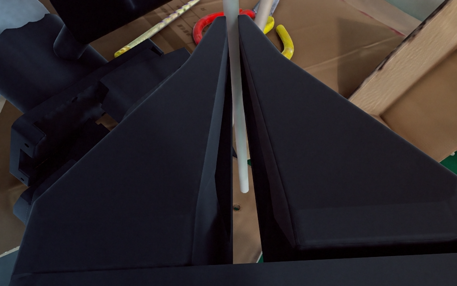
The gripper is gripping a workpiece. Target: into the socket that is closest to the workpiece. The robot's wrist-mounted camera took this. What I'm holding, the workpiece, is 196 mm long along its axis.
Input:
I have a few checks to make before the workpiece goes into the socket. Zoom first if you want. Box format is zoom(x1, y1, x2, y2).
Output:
zoom(200, 140, 300, 240)
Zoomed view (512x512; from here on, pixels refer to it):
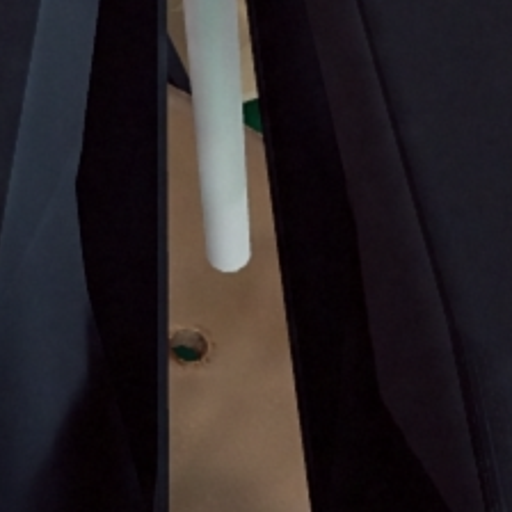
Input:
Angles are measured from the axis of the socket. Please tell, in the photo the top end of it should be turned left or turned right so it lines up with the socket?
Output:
right
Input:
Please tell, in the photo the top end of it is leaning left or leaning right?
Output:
left
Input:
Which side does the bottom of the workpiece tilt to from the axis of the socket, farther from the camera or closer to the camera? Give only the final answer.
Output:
farther
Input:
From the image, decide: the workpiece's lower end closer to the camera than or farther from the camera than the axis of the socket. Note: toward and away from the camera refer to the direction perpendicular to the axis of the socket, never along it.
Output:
closer
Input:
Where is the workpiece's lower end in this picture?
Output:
[228, 255]
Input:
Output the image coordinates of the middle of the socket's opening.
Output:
[189, 345]
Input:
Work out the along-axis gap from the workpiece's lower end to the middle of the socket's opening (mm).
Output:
23 mm
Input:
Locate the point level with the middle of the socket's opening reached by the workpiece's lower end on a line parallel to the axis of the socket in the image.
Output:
[186, 362]
